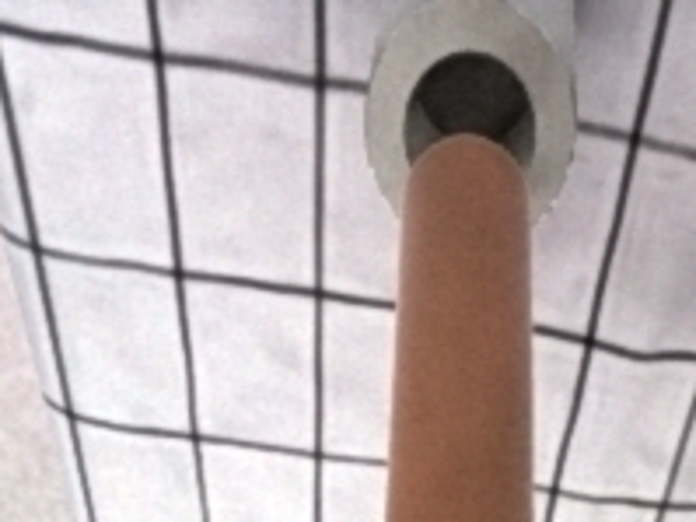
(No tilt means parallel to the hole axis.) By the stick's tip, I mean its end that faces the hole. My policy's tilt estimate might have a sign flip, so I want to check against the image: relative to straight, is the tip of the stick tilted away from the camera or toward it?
The tip is tilted toward the camera.
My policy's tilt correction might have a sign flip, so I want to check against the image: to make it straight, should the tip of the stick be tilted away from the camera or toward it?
The tip should be tilted away from the camera.
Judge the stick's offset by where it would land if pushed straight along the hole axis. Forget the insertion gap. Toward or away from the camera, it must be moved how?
Toward the camera
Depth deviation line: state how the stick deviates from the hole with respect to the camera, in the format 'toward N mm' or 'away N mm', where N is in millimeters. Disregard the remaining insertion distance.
away 4 mm
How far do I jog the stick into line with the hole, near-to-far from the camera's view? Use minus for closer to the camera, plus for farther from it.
-4 mm
